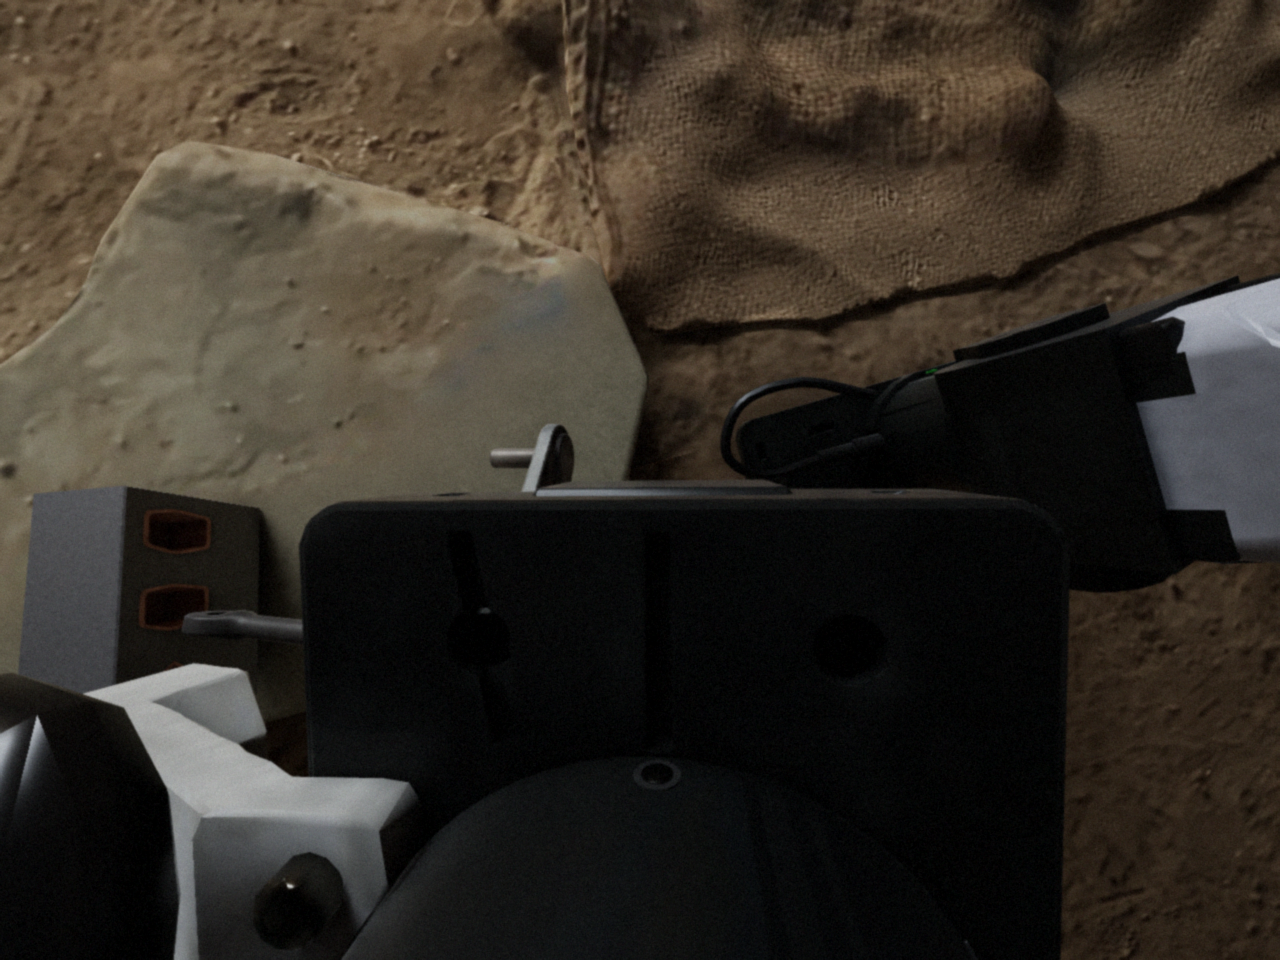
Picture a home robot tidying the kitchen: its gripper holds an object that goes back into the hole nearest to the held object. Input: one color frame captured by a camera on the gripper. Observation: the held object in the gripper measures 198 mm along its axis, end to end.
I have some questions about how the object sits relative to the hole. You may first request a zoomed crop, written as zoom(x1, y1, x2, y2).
zoom(30, 410, 400, 780)
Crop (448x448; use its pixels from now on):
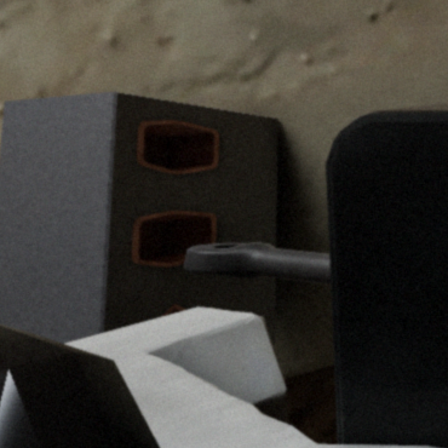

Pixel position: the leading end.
[202, 255]

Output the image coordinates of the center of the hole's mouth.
[177, 237]

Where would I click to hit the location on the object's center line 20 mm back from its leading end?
[265, 259]

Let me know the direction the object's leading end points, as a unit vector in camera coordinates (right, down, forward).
[-0.99, -0.01, 0.17]

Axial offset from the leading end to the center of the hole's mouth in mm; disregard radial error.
11 mm

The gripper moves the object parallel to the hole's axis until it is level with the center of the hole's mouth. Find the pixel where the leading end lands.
[160, 259]

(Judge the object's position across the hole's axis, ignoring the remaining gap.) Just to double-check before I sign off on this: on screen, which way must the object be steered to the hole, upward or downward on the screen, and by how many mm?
Upward, 5 mm

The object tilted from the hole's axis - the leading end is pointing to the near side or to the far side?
Far side

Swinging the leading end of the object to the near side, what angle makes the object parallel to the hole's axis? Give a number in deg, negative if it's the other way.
13

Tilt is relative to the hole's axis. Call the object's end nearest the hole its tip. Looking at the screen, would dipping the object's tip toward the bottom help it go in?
Yes

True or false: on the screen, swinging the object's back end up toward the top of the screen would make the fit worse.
False

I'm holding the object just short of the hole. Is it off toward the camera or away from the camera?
It's off toward the camera.
